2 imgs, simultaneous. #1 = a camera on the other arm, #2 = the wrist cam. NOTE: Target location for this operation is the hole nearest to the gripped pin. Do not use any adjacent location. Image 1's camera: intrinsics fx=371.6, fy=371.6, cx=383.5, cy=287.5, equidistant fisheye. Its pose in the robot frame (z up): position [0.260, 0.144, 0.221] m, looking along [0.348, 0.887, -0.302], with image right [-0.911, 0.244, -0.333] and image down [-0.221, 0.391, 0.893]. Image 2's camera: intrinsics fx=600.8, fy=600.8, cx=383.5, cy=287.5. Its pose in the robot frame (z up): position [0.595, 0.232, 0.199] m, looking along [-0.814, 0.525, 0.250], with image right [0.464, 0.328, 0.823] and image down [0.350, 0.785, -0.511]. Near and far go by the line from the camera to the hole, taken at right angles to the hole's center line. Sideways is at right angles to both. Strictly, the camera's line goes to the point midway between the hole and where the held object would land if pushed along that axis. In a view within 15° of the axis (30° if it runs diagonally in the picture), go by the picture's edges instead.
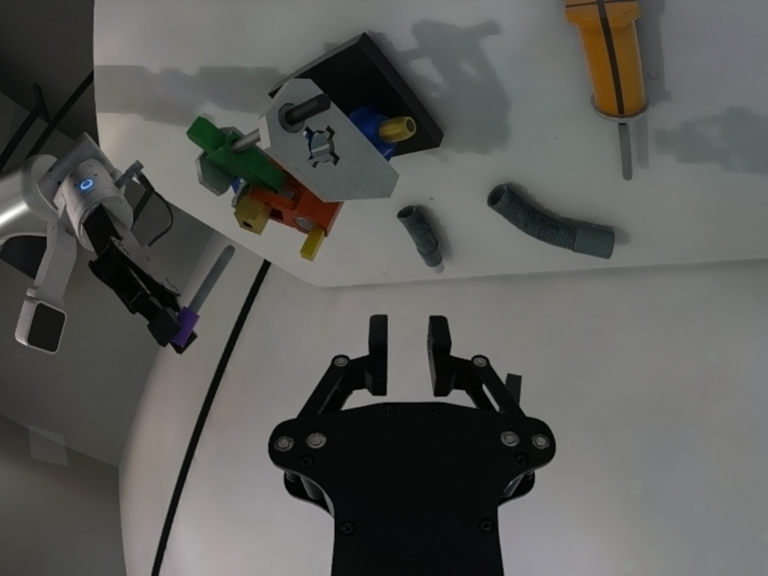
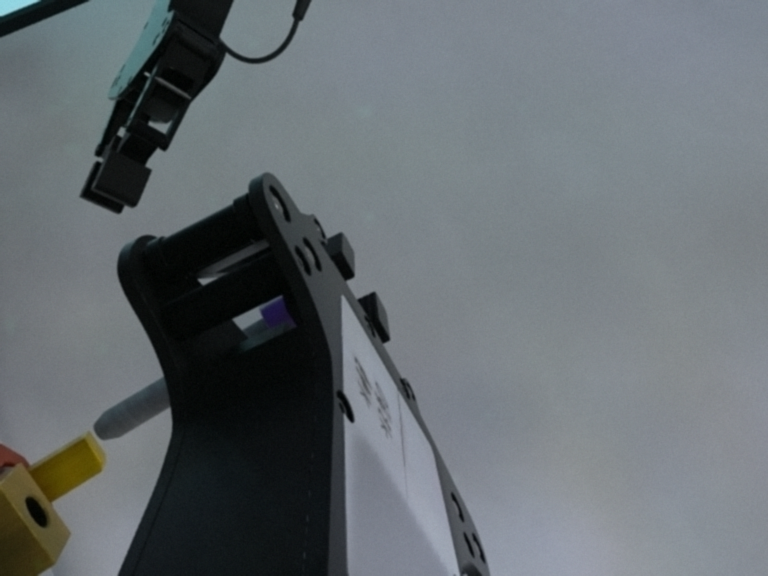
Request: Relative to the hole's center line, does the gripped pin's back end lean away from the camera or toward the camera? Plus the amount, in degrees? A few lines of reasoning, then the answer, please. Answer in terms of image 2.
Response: If it were straight, the gripped pin would be seen about 77° from end-on
It's seen about 70° from end-on
Its back end leans 77 - 70 = 7° toward the camera, so its leading end points away from the camera
Final answer: 7° toward
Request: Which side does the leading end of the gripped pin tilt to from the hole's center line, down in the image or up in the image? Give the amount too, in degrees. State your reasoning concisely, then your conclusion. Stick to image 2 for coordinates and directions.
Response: Leading end at (98, 432)
50 mm back along its center line: (264, 333)
If it were straight, that would be at (264, 332)
The difference has a component of 1.9 px down in the image
At about 3.58 px/mm, that's 1.9 / 3.58 = 0.5 mm
Its back end leans asin(0.5 / 50) = 1° that way, so its leading end points up in the image
Final answer: 1° up
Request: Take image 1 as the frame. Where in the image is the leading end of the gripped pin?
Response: (232, 246)
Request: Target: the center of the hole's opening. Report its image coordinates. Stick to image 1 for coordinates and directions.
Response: (247, 224)
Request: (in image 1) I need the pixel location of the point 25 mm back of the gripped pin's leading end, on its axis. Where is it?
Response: (212, 276)
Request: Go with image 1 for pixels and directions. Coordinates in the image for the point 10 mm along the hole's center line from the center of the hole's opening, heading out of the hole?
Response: (241, 236)
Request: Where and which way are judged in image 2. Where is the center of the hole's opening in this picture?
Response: (37, 511)
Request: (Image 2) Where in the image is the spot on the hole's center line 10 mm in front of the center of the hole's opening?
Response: (75, 487)
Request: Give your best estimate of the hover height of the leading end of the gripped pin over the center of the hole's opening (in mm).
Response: 21.6
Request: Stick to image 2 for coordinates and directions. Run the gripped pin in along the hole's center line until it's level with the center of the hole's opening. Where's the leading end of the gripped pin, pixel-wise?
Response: (18, 481)
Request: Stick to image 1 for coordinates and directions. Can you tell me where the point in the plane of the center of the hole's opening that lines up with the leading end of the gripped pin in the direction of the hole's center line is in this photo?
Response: (246, 220)
